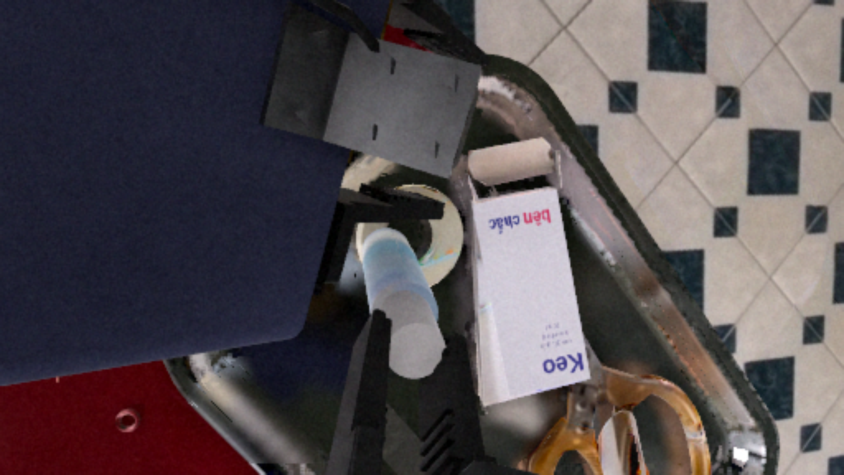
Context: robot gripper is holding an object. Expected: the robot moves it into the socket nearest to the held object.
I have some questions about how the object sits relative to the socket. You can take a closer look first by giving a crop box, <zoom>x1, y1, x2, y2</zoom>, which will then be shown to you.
<zoom>280, 170, 500, 390</zoom>
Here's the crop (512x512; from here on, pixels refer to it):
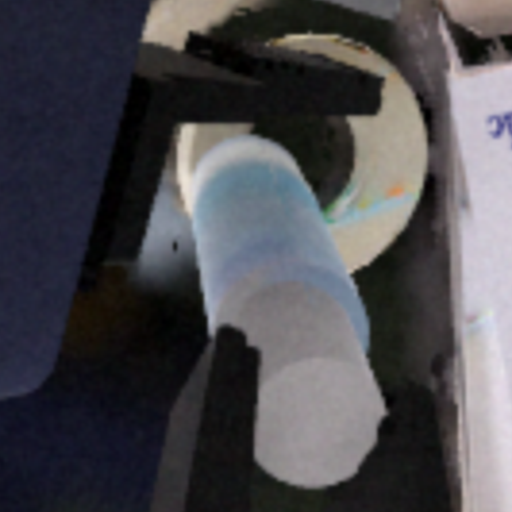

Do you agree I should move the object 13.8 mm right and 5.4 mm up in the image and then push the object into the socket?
No. Swing the object's back end 5° right and 13° up in the image, pivoting on its leading end. Then make that move, and guide it straight in.
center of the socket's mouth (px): [311, 159]
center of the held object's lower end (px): [247, 191]
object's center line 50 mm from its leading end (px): [279, 299]
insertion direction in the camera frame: [-0.25, -0.05, 0.97]
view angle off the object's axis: 19°
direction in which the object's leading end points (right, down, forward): [-0.16, -0.28, 0.94]
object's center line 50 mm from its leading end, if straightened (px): [311, 219]
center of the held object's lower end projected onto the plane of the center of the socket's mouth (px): [240, 188]
